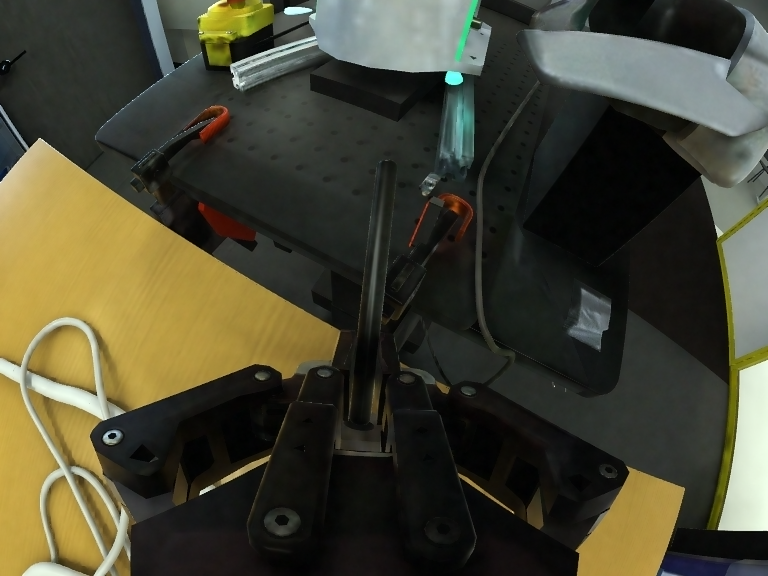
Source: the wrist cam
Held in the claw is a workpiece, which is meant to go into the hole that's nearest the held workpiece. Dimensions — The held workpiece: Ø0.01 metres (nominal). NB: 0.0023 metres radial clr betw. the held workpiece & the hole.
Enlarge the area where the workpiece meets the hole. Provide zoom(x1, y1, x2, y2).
zoom(310, 350, 420, 460)
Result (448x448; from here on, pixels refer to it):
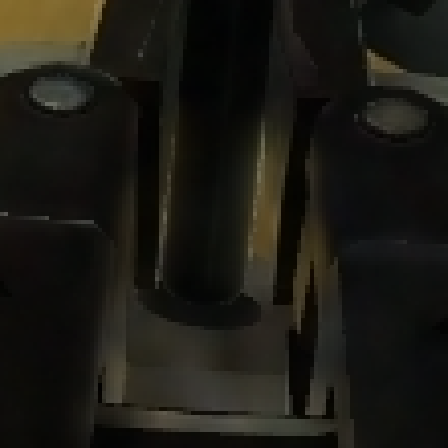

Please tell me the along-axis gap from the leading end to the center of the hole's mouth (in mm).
0 mm

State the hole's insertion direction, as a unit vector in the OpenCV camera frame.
[-0.17, 0.99, -0.04]

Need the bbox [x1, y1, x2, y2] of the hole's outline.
[136, 278, 262, 329]

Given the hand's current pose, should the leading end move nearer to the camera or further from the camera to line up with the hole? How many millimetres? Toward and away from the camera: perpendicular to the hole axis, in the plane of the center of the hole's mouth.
Nearer, 1 mm

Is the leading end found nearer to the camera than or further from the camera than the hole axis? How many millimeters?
Further, 1 mm

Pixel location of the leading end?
(201, 297)

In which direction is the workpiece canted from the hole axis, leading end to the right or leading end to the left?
Right

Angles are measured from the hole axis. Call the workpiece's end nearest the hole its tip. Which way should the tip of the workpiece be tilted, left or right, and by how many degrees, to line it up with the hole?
Left, 3.4 degrees

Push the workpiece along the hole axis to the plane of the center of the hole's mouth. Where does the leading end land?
(201, 301)

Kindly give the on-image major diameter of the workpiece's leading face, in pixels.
81 px

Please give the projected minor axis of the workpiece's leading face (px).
28 px

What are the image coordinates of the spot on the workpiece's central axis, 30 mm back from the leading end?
(227, 45)

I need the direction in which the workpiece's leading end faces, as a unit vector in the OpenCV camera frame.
[-0.11, 0.99, -0.04]

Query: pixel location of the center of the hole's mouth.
(199, 303)
